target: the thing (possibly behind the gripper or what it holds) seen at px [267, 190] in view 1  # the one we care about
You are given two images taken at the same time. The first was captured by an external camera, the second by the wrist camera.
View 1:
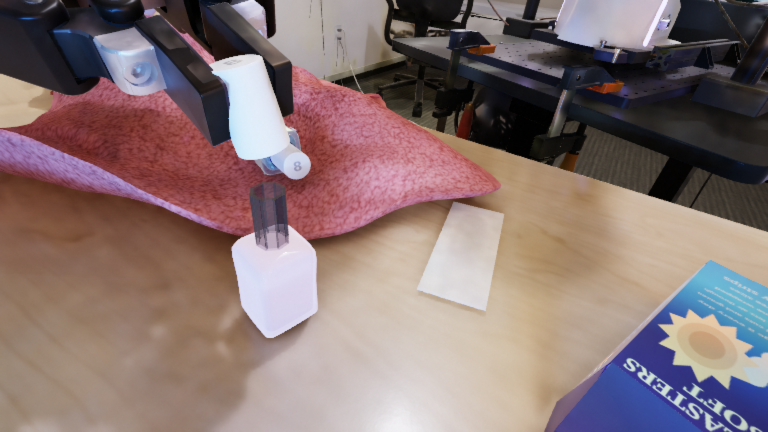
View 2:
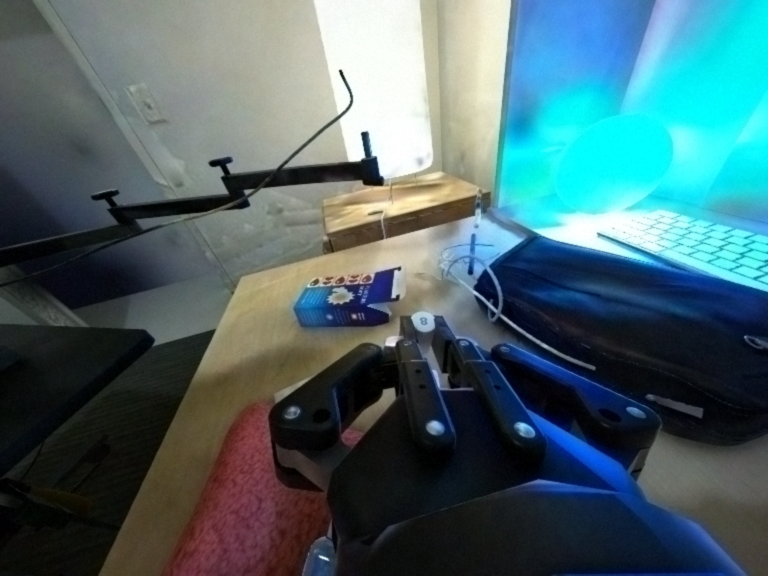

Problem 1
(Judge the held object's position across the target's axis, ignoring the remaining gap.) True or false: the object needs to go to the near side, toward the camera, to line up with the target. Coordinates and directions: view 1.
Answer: False
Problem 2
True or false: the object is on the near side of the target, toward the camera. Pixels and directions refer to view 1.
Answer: True
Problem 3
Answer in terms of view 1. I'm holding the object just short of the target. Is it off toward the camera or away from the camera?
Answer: It's off toward the camera.
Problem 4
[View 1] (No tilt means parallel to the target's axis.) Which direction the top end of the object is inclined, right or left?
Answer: It is inclined to the left.
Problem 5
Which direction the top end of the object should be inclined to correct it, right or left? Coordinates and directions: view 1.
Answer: It should be inclined to the right.
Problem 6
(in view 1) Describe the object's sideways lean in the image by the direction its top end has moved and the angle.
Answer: Left, 13°
